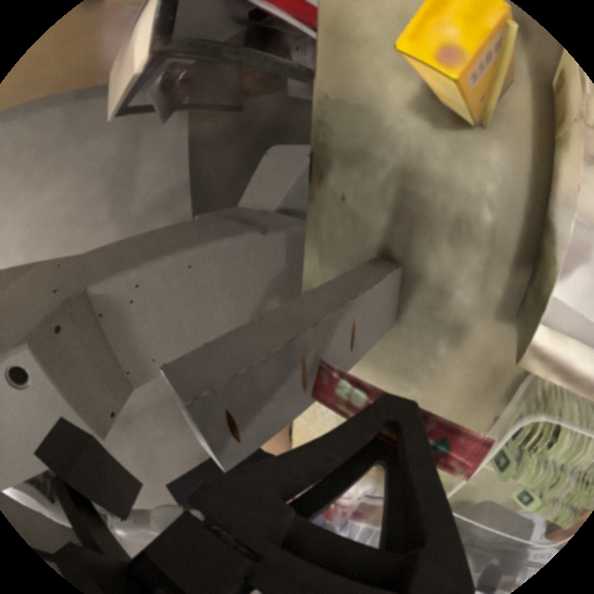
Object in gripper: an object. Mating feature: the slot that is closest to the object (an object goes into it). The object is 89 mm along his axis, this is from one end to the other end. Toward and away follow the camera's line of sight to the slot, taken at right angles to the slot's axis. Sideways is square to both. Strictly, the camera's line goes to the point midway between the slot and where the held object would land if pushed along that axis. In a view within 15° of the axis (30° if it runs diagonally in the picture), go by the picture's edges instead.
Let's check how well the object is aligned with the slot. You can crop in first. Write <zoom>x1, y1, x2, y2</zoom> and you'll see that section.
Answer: <zoom>270, 260, 530, 520</zoom>
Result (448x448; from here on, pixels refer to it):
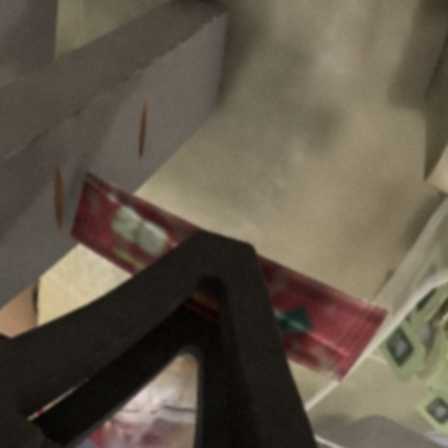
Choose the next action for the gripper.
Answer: Move the object 1.5 mm toward the bottom of the picture. Then push it straight in.
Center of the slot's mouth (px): (58, 200)
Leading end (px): (76, 204)
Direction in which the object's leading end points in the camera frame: [-0.74, -0.29, 0.61]
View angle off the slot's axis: 60°
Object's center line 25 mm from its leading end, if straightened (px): (150, 246)
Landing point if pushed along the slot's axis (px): (61, 195)
